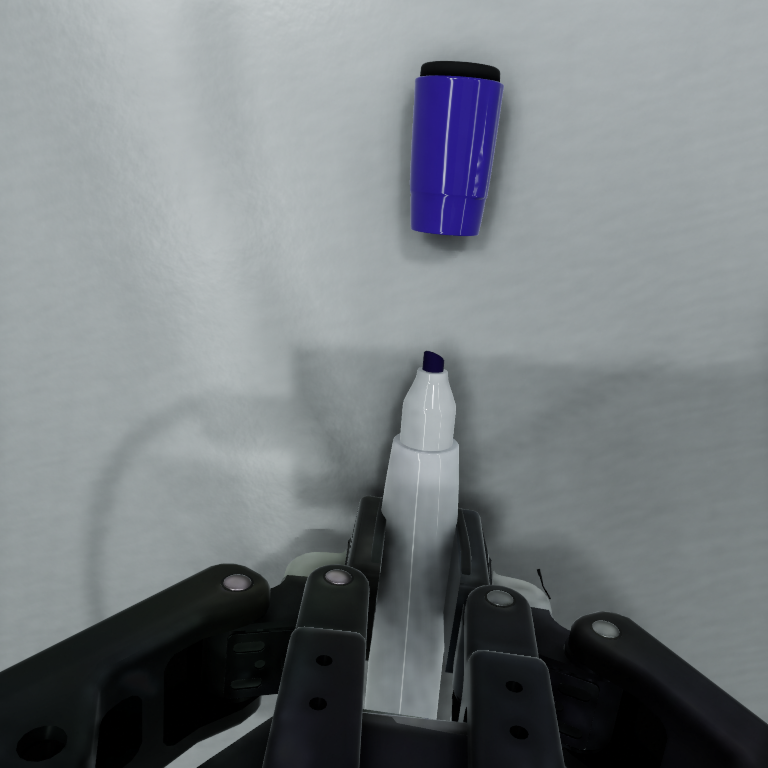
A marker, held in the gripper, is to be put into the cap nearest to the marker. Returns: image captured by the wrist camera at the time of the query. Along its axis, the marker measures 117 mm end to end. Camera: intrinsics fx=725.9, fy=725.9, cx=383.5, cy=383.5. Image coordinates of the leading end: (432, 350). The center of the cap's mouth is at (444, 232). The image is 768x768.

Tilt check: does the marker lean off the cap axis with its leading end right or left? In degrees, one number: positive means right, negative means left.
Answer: -0.3
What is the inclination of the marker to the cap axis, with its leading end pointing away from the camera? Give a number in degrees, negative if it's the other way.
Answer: 1.1
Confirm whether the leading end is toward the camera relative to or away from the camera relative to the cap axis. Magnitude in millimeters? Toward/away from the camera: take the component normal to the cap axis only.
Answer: Unclear from this view: somewhere between 9.0 mm toward and 2.0 mm away. A closer look or another angle would help.
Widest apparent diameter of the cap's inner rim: 59 px
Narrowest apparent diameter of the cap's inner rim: 5 px
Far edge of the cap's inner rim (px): (444, 229)
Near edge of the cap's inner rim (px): (444, 234)
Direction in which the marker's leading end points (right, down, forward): [0.07, -0.96, -0.27]
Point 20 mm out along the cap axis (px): (435, 323)
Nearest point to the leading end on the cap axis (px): (432, 348)
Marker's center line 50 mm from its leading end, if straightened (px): (412, 551)
